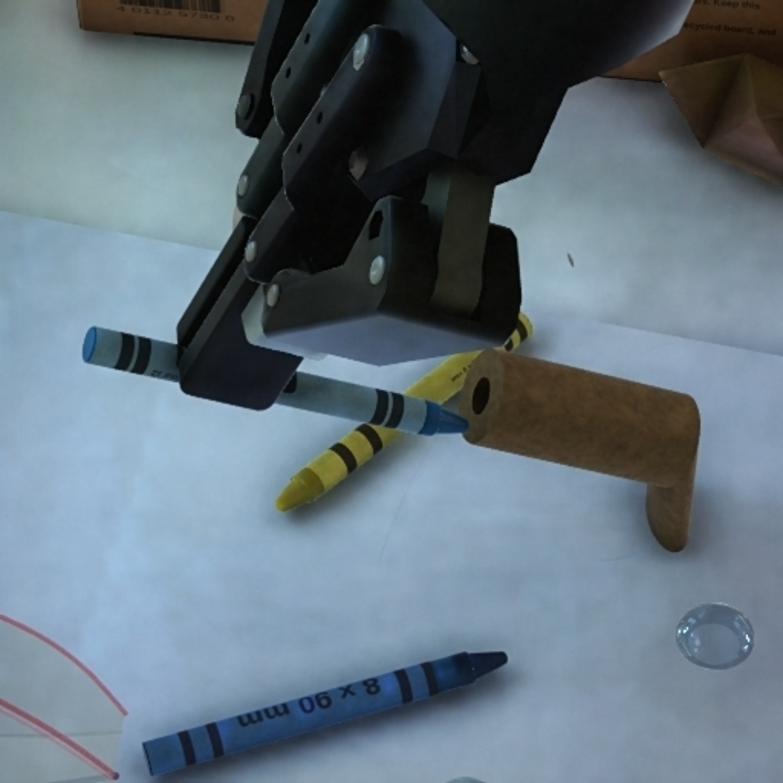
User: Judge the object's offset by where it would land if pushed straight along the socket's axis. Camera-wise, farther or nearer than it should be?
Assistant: Nearer

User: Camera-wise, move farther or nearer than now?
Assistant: Farther

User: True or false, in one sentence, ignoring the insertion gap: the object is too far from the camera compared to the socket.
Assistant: False, it is not too far from the camera.

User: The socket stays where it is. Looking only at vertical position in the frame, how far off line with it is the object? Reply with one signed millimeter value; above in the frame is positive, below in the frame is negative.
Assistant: -7.5 mm
